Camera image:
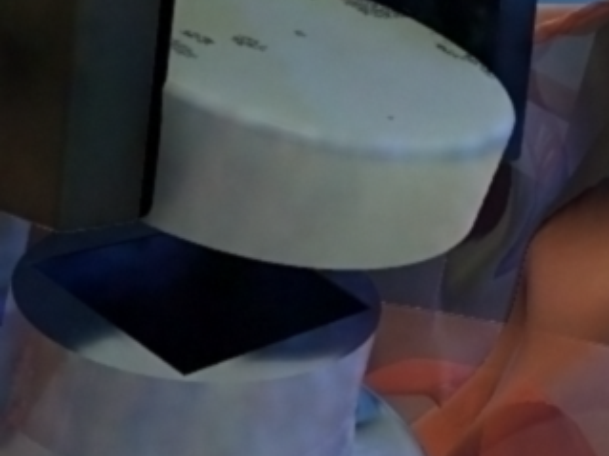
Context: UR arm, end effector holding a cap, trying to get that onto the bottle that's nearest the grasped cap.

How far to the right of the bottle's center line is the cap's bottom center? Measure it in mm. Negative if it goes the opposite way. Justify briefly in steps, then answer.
Bottom at (274, 150), bottle at (210, 285)
Gap along the axis ≈ 12.9 mm
Pushed straight on, it lands at (242, 273)
Its miss has a component of 28.6 px right
Scale that way ≈ 11.49 px/mm
Offset = 28.6 / 11.49 = 2.5 mm
So: +2.5
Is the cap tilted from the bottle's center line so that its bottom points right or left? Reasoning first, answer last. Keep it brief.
Bottom at (274, 150)
10 mm back along its center line: (310, 55)
If it were straight, that would be at (300, 50)
The difference has a component of 10.6 px right
At about 11.57 px/mm, that's 10.6 / 11.57 = 0.9 mm
Its rear end leans asin(0.9 / 10) = 5° that way, so its bottom points left
So: left
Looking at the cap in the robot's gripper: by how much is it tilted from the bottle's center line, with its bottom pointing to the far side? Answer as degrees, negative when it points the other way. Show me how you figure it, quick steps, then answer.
Bottom at (274, 150)
10 mm back along its center line: (310, 55)
If it were straight, that would be at (300, 50)
The difference has a component of 1.9 px to the near side
At about 3.16 px/mm, that's 1.9 / 3.16 = 0.6 mm
Its rear end leans asin(0.6 / 10) = 3° that way, so its bottom points to the far side
So: +3
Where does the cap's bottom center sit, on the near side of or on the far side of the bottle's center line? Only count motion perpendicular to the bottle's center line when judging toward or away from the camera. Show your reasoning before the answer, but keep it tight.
Bottom at (274, 150), bottle at (210, 285)
Gap along the axis ≈ 12.9 mm
Pushed straight on, it lands at (242, 273)
Its miss has a component of 16.1 px to the far side
Scale that way ≈ 5.25 px/mm
Offset = 16.1 / 5.25 = 3.1 mm
So: far side
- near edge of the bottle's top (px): (182, 381)
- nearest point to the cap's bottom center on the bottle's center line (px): (242, 157)
